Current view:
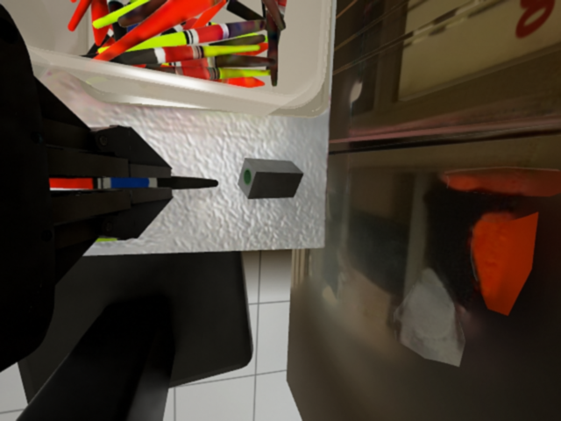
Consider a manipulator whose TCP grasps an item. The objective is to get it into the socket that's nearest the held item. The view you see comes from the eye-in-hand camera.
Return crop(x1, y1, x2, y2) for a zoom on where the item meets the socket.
crop(150, 120, 260, 230)
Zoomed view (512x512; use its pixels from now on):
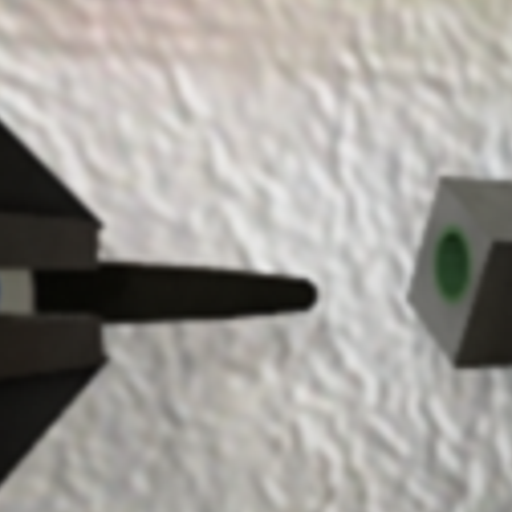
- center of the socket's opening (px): (452, 264)
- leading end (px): (313, 294)
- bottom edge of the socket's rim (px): (452, 297)
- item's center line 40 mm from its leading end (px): (41, 292)
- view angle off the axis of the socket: 61.2°
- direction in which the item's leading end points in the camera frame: [0.76, -0.06, 0.64]
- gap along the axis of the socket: 24 mm
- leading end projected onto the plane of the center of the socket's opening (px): (451, 295)

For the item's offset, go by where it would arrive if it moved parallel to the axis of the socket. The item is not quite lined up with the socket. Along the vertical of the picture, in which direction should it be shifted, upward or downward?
Upward

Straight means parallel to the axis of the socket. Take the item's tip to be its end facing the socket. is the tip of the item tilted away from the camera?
yes

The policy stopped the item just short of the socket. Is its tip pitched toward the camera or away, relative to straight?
Its tip is pitched away from the camera.
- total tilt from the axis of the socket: 4.4°
